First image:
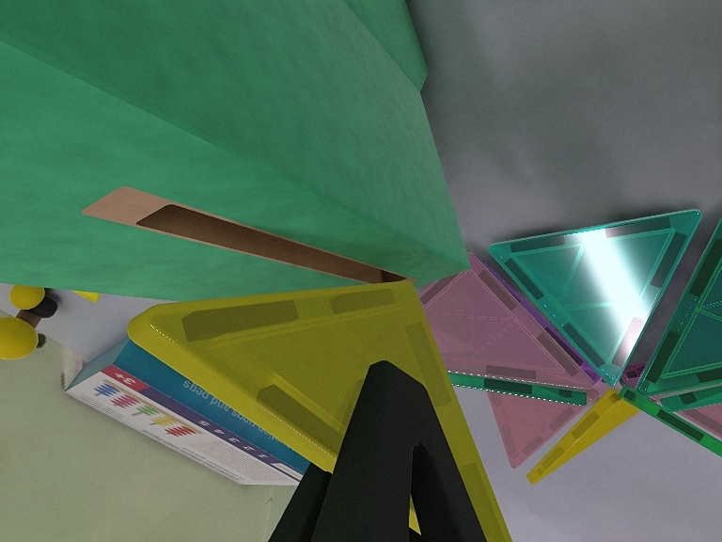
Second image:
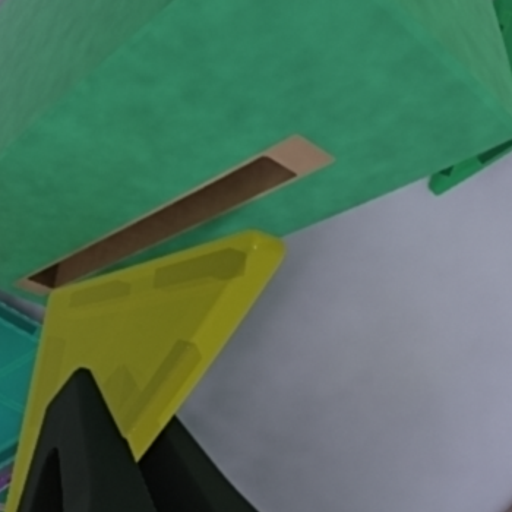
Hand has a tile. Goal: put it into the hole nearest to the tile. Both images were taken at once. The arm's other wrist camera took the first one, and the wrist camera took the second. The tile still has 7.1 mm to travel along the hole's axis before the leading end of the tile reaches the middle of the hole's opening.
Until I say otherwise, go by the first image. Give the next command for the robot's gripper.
Swing the tile's tail end 8° to the left and 4° nearer to the camera, pivoting on its leading end. Turn it 5° clockwise, as seen from its tail end. Move the tile 1.3 mm to the right and 2.6 mm further from the camera. Then slide it straight in.
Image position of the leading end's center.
(315, 292)
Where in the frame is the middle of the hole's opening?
(315, 259)
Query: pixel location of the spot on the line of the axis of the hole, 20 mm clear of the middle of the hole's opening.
(335, 362)
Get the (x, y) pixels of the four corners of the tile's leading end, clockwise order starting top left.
(124, 318), (149, 303), (411, 279), (393, 287)
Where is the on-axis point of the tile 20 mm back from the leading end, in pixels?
(351, 398)
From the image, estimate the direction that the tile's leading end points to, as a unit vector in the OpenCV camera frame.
[-0.34, -0.92, 0.18]
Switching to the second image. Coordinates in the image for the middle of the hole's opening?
(134, 238)
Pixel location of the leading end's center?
(140, 270)
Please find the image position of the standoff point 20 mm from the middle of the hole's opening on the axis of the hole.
(117, 343)
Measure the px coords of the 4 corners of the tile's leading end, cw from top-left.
(50, 289), (255, 225), (286, 237), (72, 296)
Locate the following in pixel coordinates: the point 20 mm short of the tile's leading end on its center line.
(120, 384)
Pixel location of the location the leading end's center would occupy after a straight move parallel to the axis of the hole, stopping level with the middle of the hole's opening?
(145, 234)
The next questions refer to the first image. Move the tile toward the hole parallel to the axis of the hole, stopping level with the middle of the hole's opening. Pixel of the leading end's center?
(308, 256)
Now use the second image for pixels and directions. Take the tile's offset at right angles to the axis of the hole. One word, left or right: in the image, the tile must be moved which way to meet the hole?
left
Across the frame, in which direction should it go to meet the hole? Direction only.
left
